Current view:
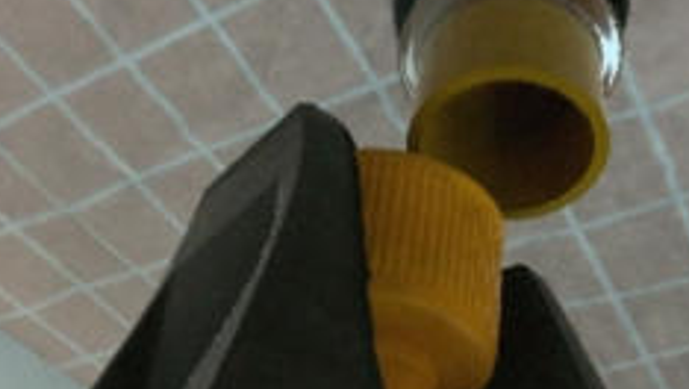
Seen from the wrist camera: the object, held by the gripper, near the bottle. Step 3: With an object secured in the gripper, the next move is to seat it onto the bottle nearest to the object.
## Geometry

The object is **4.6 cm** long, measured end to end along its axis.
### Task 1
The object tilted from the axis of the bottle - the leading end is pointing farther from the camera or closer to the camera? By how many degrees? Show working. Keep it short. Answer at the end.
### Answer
If it were straight, the object would be seen about 47° from end-on
It's seen about 52° from end-on
Its rear end leans 52 - 47 = 5° farther from the camera, so its leading end points closer to the camera
Final answer: 5 deg closer
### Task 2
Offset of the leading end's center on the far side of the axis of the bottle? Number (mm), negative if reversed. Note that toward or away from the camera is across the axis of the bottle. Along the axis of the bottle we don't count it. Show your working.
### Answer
Leading end at (384, 228), bottle at (505, 150)
Gap along the axis ≈ 6.5 mm
Pushed straight on, it lands at (389, 194)
Its miss has a component of 52.3 px farther from the camera
Scale that way ≈ 5.62 px/mm
Offset = 52.3 / 5.62 = 9.3 mm
Final answer: 9.3
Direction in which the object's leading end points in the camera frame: [0.13, -0.79, 0.60]
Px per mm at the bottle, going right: 8.0
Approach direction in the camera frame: [0.13, -0.73, 0.67]
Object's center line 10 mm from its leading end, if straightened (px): (375, 287)
